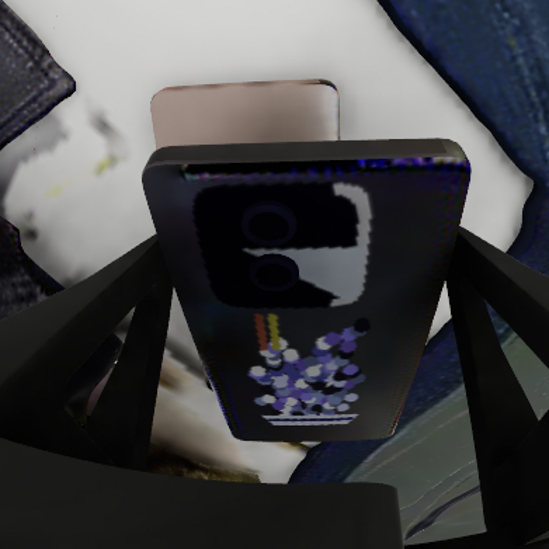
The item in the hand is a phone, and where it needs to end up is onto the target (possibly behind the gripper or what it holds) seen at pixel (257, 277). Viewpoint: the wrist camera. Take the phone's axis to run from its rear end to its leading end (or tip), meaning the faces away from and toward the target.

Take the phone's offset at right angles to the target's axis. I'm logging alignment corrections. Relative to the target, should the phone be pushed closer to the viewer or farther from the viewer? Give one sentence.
It should be pushed farther from the viewer.
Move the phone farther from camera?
Yes
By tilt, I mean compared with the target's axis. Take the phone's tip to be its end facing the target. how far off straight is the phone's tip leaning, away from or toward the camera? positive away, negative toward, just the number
-12°
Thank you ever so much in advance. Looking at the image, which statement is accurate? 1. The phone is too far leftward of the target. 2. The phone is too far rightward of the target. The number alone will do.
2
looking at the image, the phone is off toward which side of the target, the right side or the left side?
the right side
